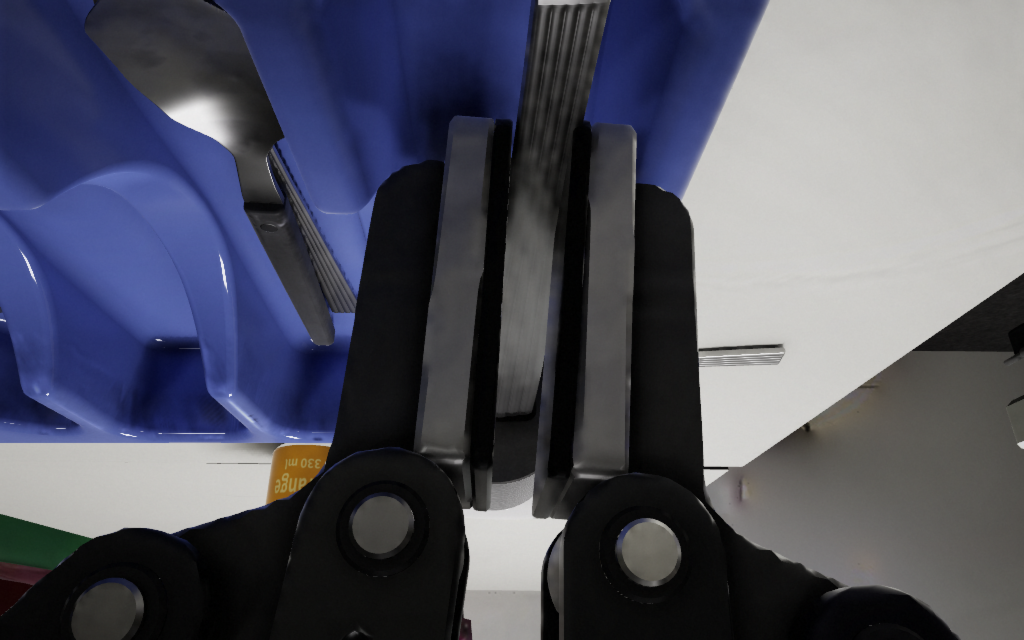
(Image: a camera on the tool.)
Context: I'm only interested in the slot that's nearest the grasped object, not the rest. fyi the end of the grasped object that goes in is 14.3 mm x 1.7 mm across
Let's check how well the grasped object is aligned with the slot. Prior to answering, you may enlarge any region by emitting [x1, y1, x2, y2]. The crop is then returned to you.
[410, 300, 590, 480]
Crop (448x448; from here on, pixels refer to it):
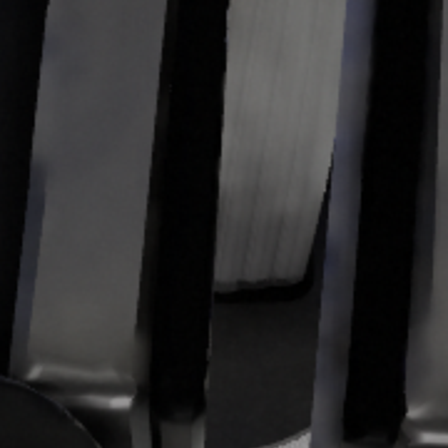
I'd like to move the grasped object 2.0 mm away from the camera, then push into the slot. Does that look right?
Not yet. Twist the grasped object 7.2 deg clockwise, as seen from its back end. Then make that move, and push it straight in.
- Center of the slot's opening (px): (212, 269)
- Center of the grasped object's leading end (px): (227, 287)
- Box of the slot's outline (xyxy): [110, 234, 314, 303]
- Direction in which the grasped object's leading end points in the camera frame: [-0.06, 0.44, 0.90]
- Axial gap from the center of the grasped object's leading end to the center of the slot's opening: 1.2 mm
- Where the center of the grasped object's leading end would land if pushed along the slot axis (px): (226, 291)
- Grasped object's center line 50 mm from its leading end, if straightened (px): (245, 64)
